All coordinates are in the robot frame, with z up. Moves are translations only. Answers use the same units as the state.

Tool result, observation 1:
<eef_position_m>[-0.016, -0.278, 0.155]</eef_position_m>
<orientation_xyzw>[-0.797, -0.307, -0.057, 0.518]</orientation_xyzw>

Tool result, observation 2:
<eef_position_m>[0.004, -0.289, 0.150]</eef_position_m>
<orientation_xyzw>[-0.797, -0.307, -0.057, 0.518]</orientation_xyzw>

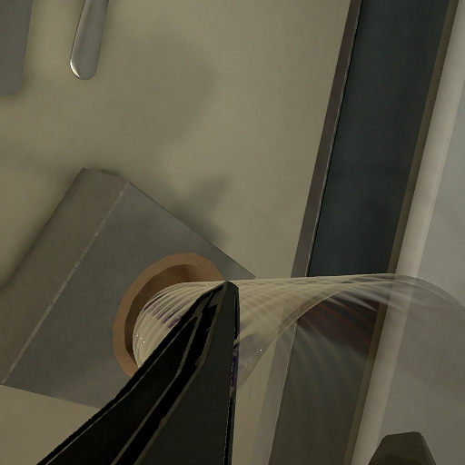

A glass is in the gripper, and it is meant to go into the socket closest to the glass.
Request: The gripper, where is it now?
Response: [0.004, -0.289, 0.150]
